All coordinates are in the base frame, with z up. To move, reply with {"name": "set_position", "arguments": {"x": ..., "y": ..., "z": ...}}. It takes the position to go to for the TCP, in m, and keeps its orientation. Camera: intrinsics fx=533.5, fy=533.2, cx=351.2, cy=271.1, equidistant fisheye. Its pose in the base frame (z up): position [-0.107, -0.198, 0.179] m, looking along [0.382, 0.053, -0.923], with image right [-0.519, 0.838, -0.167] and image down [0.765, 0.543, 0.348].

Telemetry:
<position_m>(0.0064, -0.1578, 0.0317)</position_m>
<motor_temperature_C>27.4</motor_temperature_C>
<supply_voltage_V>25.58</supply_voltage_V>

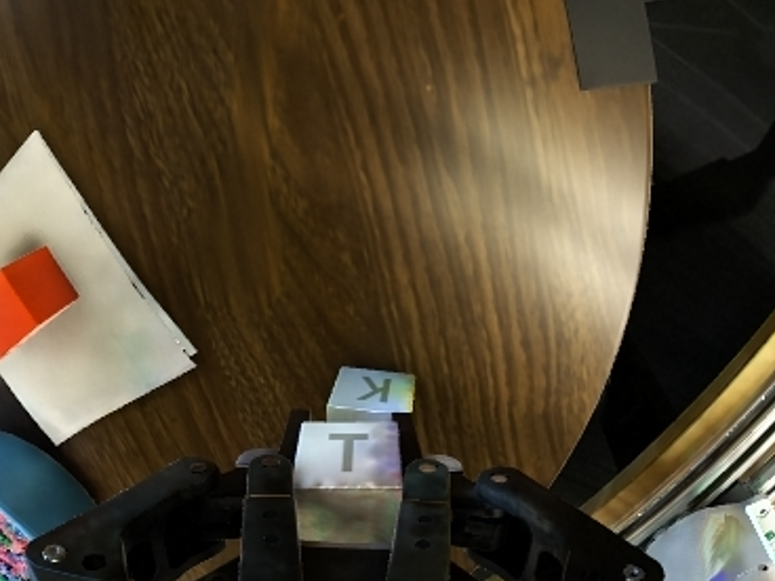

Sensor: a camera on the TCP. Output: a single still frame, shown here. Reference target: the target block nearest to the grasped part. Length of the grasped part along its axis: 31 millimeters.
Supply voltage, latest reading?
25.58 V
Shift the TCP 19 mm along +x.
{"name": "set_position", "arguments": {"x": 0.0254, "y": -0.1578, "z": 0.0317}}
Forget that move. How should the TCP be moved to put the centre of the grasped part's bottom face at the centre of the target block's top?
{"name": "set_position", "arguments": {"x": 0.0132, "y": -0.1507, "z": 0.0119}}
